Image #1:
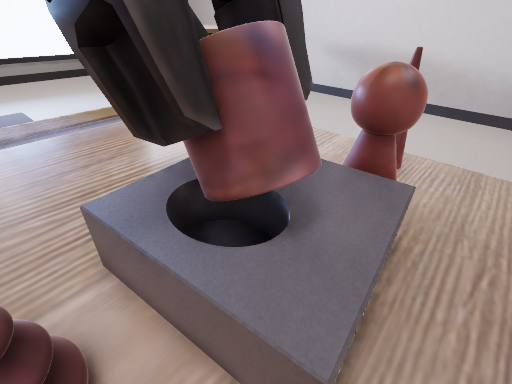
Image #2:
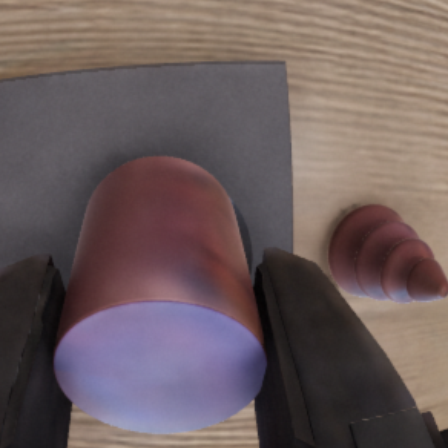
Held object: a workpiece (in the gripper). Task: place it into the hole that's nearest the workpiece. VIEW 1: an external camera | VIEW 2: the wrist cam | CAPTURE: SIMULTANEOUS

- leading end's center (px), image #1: [260, 180]
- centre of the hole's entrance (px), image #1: [227, 204]
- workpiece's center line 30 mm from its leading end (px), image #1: [231, 87]
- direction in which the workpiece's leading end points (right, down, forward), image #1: [0.30, 0.92, 0.25]
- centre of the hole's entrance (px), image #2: [180, 261]
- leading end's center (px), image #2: [160, 233]
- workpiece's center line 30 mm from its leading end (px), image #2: [159, 335]
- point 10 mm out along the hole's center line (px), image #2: [182, 273]
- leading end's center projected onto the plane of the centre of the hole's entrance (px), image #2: [159, 224]
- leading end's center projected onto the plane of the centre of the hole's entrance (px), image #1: [259, 209]

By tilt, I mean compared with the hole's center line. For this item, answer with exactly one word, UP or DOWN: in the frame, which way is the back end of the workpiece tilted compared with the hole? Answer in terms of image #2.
DOWN

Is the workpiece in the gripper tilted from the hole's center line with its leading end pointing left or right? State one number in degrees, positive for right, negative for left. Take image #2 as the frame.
1

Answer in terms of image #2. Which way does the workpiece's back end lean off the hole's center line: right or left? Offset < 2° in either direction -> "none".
none

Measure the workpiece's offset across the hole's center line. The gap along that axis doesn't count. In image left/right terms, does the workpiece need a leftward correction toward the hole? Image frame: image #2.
No

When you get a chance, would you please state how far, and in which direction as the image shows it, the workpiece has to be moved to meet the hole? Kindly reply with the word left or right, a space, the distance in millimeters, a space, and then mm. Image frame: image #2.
right 5.5 mm

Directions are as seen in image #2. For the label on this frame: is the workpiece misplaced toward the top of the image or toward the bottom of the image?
Top

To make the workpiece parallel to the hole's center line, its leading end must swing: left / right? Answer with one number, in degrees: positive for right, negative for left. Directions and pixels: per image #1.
-18

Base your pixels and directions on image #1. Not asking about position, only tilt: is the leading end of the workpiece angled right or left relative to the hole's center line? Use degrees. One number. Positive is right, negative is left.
18

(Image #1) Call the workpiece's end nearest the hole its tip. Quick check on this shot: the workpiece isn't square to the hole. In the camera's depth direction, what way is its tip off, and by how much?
Toward the camera, 19°

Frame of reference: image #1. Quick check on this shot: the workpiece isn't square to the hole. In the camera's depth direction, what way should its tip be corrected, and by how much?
Away from the camera, 19°
